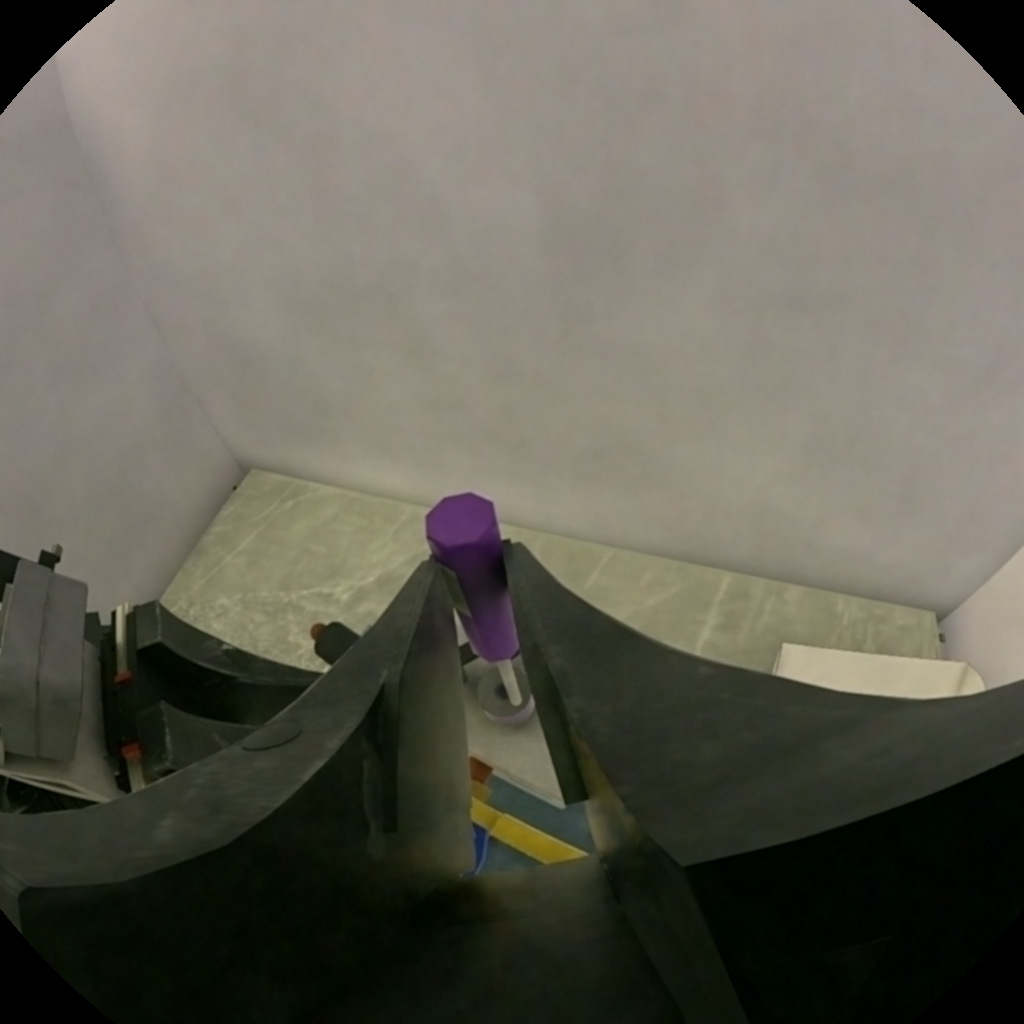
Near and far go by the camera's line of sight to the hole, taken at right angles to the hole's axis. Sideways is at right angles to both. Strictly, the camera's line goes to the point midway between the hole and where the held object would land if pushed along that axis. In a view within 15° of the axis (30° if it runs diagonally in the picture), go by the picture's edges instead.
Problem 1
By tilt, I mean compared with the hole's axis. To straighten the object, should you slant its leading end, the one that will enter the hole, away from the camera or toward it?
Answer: away
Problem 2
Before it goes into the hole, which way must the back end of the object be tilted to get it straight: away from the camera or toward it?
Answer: The back end must be tilted 3° toward the camera.
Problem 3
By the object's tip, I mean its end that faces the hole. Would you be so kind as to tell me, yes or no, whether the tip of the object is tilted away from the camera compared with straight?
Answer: No
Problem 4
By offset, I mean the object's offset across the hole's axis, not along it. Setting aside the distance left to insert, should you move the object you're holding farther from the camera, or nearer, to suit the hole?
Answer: Farther
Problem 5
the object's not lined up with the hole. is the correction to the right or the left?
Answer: to the left
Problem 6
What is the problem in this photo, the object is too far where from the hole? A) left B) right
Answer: B
